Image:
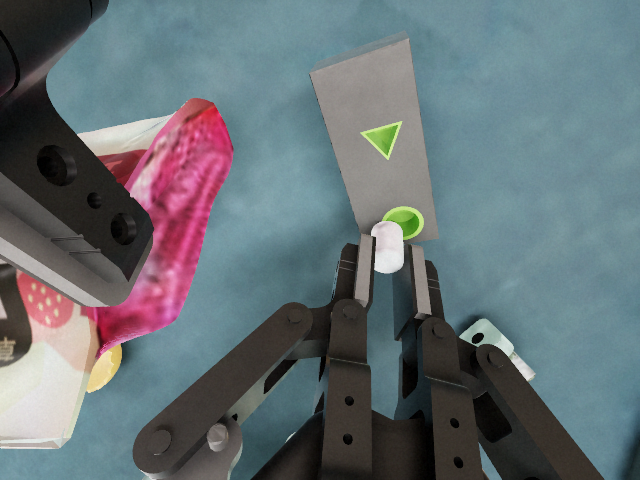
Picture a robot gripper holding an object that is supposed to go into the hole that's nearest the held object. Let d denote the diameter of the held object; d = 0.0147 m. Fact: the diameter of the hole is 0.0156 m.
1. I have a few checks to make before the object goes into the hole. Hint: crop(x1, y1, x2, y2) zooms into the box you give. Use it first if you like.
crop(340, 170, 450, 280)
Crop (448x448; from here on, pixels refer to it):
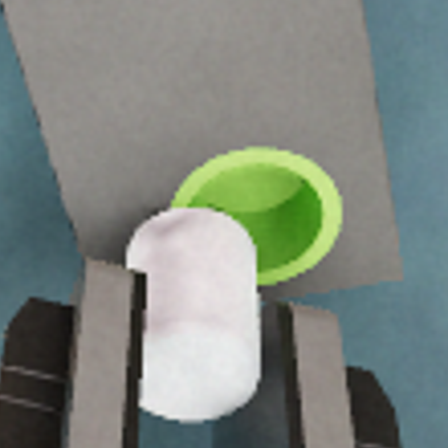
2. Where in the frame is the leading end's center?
(191,251)
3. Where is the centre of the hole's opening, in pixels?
(254,219)
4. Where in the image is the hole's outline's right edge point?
(324,213)
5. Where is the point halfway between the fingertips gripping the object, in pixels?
(181,385)
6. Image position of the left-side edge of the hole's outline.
(186,225)
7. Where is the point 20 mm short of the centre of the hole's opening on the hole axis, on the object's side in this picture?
(266,328)
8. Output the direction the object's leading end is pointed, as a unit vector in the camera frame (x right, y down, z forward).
[0.16, -0.67, 0.73]
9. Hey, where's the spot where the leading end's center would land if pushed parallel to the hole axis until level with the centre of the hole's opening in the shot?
(190,241)
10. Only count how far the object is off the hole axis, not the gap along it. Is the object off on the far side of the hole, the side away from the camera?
Yes
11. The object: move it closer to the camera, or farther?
Closer
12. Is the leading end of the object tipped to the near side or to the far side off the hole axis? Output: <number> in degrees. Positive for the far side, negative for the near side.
-3.8
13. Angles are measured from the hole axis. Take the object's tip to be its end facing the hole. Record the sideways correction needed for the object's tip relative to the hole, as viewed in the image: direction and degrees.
Left, 2.3°
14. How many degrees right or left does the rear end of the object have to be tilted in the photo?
2.3° right.
